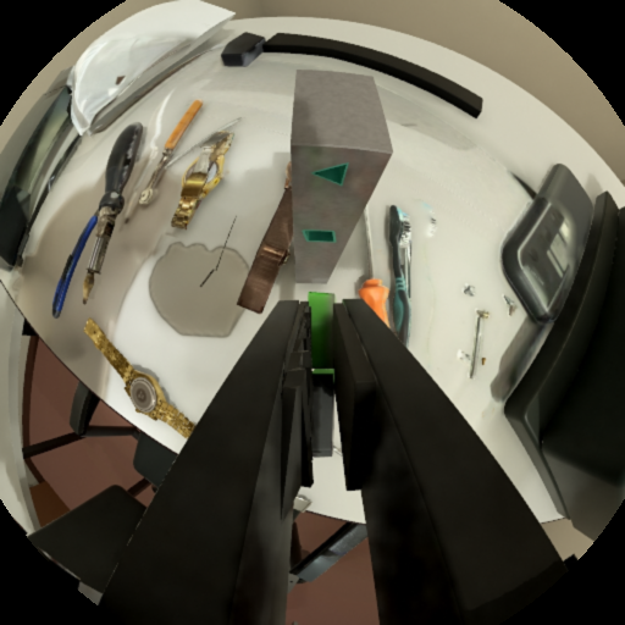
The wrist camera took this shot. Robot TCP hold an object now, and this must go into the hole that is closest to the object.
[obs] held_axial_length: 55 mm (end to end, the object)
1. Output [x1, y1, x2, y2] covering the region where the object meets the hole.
[170, 150, 460, 440]
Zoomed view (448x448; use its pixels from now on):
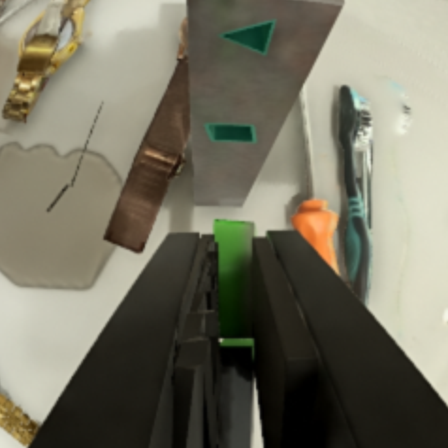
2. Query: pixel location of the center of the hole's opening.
[232, 133]
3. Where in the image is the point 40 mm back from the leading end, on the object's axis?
[235, 407]
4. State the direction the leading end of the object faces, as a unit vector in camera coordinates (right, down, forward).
[0.01, -0.98, 0.22]
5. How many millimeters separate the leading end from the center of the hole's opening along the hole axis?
24 mm
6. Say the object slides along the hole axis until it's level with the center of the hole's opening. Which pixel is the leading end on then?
[235, 121]
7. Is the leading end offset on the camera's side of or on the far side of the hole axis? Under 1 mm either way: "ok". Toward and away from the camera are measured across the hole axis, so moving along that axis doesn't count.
Camera's side
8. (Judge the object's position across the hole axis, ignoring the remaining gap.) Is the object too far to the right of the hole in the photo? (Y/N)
Y
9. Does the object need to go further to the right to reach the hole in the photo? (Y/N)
N
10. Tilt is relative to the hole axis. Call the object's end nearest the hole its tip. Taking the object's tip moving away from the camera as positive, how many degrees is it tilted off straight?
7°
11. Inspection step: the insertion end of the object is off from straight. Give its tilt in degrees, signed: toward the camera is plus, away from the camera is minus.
-7°
